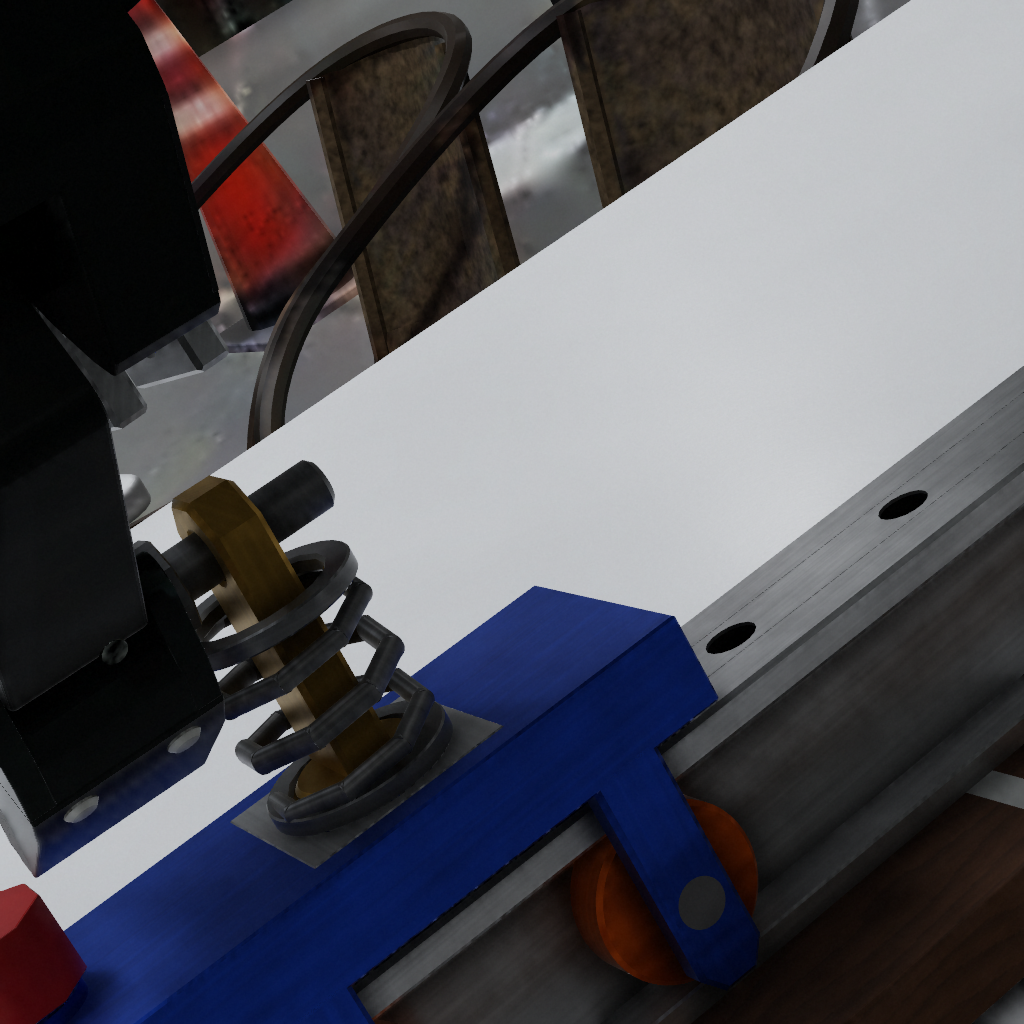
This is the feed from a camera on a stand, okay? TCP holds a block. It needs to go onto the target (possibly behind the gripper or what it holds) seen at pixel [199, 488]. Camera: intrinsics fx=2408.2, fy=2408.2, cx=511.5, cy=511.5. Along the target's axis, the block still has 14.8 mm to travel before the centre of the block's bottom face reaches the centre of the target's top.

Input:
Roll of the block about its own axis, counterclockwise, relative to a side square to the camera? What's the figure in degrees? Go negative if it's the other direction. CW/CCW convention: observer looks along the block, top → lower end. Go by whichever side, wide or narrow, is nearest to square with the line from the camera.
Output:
19

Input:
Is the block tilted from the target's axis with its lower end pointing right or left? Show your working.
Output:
Lower end at x=144, y=400
10 mm back along its center line: x=104, y=338
If it were straight, that would be at x=107, y=337
The difference has a component of 2.7 px left
At about 7.39 px/mm, that's 2.7 / 7.39 = 0.4 mm
Its top leans asin(0.4 / 10) = 2° that way, so its lower end points right
Final answer: right

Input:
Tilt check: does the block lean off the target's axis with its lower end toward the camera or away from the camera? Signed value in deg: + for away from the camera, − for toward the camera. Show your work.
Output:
If it were straight, the block would be seen about 79° from end-on
It's seen about 84° from end-on
Its top leans 84 - 79 = 5° away from the camera, so its lower end points toward the camera
Final answer: -5
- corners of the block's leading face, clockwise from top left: x=59, y=445, x=167, y=371, x=233, y=352, x=119, y=431
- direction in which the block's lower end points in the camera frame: [0.51, 0.83, 0.23]
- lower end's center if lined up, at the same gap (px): x=145, y=399
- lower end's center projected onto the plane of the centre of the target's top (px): x=198, y=490
